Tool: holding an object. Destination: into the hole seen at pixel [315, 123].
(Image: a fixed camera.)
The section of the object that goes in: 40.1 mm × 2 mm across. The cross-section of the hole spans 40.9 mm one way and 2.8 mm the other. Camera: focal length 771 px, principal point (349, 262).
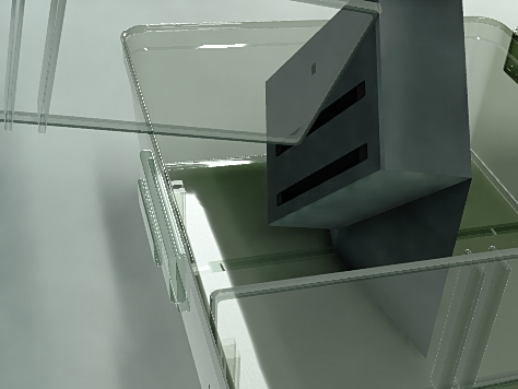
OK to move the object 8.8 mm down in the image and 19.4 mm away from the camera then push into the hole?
Not yet. Twist the object 20° clockwise, as seen from its back end. Then make that move, and push it straight in.
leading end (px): (335, 82)
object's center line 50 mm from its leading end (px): (62, 47)
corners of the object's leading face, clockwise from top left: (379, 2), (382, 11), (300, 146), (298, 139)
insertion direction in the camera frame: [0.89, 0.03, 0.45]
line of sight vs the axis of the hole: 67°
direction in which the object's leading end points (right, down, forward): [0.89, 0.01, 0.46]
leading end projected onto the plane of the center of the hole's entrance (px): (359, 85)
